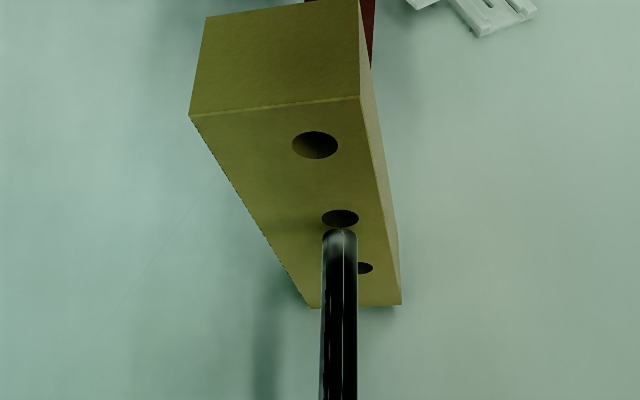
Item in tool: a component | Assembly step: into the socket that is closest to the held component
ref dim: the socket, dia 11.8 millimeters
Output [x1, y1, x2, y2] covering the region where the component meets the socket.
[260, 210, 420, 370]
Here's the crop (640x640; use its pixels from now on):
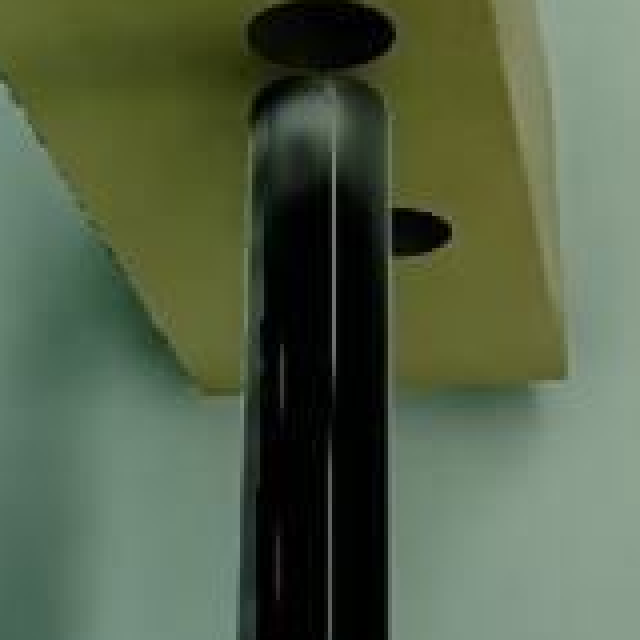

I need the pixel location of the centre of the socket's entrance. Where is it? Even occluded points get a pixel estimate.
(320,35)

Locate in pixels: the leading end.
(320,92)

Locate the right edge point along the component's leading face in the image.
(388,93)

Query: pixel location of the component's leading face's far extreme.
(320,117)

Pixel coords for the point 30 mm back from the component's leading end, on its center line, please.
(315,475)

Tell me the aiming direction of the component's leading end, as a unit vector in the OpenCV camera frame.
[0.03, -0.90, 0.43]

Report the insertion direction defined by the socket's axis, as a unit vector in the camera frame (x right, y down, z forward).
[0.02, -0.86, 0.51]

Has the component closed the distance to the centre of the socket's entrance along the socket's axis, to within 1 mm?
no

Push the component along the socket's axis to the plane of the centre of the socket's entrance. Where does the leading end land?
(320,46)

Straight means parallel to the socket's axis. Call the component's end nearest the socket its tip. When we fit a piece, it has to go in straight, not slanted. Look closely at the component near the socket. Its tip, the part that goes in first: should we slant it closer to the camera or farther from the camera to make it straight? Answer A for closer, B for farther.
B

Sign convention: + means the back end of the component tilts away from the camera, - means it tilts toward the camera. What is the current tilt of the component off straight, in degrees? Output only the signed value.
+5

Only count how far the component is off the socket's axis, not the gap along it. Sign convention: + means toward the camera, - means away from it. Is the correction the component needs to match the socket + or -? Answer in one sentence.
The correction is +.

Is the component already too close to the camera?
No

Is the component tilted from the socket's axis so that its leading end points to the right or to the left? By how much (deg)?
right, 1°
